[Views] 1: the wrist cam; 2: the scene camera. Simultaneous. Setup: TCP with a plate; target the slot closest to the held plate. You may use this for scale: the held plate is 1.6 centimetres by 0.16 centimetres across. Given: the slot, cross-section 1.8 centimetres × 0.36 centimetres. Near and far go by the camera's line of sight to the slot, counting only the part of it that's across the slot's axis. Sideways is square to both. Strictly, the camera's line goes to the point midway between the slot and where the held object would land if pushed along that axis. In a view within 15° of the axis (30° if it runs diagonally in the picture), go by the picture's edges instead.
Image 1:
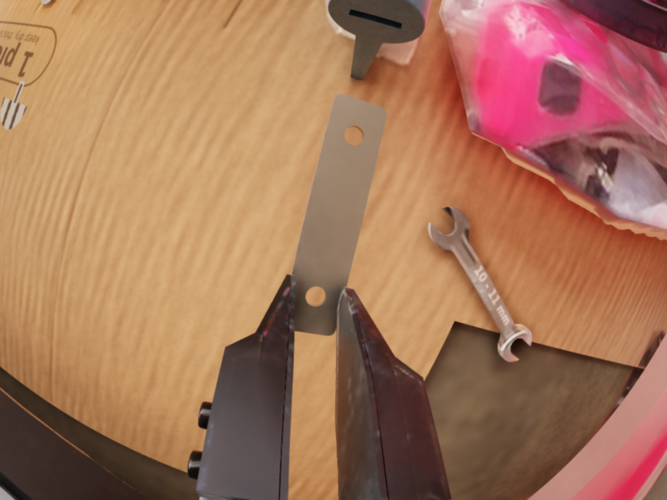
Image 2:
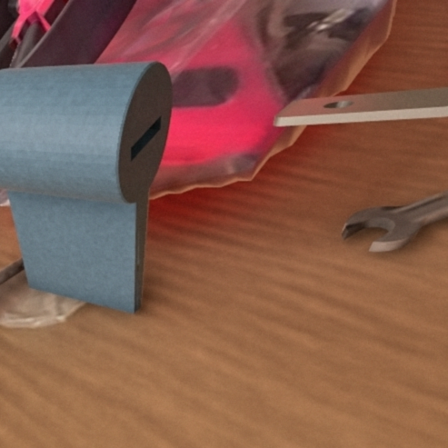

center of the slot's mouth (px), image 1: (375, 18)
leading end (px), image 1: (362, 101)
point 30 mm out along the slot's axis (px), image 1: (354, 95)
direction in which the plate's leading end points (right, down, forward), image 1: [0.23, -0.97, -0.07]
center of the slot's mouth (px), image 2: (146, 138)
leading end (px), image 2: (282, 112)
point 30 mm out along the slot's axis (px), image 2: (259, 142)
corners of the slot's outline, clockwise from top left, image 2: (161, 114), (160, 129), (130, 162), (130, 147)
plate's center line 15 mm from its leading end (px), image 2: (358, 107)
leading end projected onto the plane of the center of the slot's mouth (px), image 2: (151, 112)
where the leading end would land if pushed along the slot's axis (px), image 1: (386, 12)
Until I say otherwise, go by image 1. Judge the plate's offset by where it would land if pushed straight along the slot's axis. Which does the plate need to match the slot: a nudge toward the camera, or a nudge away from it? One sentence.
It needs a nudge away from the camera.
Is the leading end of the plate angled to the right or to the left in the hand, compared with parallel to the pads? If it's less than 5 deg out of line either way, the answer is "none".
none
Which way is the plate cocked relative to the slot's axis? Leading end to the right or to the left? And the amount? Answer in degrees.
1 deg left
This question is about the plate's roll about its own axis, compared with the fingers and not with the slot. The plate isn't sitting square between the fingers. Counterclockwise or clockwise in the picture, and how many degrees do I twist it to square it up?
Counterclockwise, 4°
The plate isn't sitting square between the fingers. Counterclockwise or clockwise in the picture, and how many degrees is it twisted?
Clockwise, 4°
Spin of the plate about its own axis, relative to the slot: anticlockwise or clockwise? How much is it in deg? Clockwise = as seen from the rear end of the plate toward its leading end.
11 deg clockwise
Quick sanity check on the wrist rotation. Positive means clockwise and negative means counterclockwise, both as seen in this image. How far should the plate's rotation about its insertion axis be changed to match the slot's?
-11°
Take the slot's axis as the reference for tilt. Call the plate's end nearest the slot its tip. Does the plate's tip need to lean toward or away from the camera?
It needs to lean toward the camera.
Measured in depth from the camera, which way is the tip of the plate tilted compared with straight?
Away from the camera
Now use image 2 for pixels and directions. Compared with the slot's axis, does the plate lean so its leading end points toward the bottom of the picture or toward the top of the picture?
down
